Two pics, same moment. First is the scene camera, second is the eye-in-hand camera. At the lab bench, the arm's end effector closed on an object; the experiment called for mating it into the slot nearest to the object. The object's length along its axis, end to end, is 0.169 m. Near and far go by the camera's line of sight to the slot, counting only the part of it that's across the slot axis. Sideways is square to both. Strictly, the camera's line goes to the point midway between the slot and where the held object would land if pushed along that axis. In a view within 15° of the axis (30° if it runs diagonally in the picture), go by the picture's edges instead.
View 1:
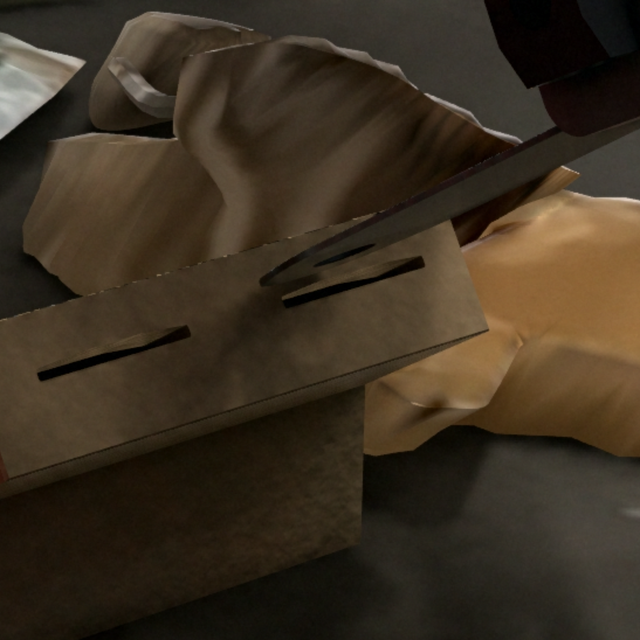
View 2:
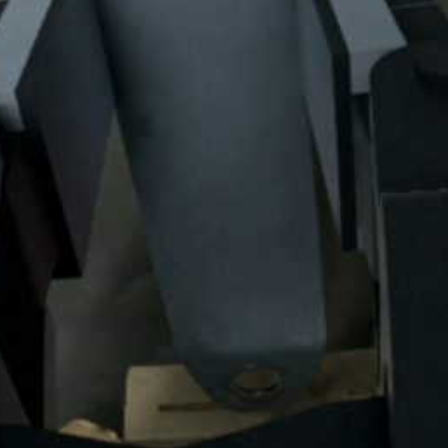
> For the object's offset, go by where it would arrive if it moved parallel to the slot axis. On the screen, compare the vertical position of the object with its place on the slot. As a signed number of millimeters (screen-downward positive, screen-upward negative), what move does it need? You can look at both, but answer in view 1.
+3.7 mm
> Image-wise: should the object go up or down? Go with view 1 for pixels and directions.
Down
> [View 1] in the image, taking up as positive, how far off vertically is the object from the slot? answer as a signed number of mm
+3.7 mm
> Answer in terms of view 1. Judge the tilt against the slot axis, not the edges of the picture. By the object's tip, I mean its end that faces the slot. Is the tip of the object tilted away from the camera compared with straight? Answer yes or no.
no
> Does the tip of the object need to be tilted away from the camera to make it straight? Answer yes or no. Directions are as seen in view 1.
yes
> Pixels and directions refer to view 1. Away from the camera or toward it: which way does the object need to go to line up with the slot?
away
